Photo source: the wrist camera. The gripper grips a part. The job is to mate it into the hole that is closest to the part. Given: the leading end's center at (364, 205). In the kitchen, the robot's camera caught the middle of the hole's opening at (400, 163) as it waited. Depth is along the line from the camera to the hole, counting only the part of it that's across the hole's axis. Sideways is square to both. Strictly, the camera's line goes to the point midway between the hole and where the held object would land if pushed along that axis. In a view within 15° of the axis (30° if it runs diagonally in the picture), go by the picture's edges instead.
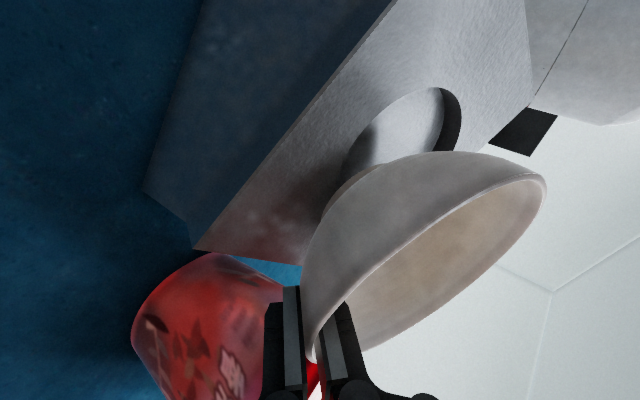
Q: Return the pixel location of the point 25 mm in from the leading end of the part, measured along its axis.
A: (392, 239)

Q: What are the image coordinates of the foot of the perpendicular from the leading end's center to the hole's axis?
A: (404, 167)

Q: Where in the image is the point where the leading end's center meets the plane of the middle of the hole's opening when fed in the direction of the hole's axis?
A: (361, 201)

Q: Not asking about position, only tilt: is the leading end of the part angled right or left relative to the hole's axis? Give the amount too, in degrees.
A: 0 deg

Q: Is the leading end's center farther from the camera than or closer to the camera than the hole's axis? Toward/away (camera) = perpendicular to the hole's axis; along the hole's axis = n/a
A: farther

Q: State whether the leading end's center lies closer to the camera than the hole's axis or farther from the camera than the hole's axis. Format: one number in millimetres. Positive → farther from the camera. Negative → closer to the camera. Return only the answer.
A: 2

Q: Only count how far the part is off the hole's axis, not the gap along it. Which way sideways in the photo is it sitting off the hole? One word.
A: left

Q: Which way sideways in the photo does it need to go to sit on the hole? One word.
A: right

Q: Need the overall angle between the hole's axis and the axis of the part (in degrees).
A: 1
